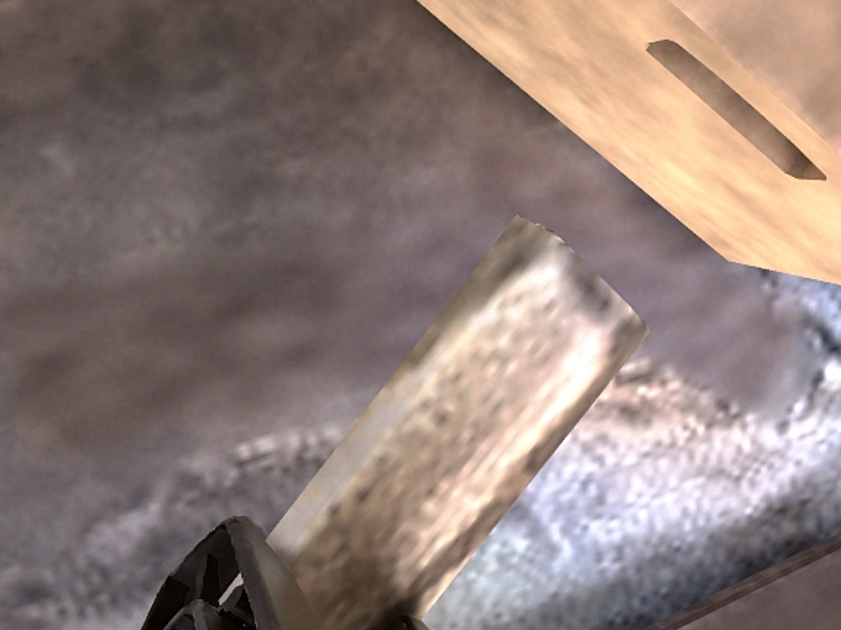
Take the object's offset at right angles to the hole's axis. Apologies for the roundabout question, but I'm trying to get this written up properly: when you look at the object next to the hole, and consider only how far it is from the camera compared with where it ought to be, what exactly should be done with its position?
Move it closer to the camera
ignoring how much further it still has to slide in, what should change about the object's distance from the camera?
make it closer
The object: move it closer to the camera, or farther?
Closer
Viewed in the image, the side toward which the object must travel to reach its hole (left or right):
Right
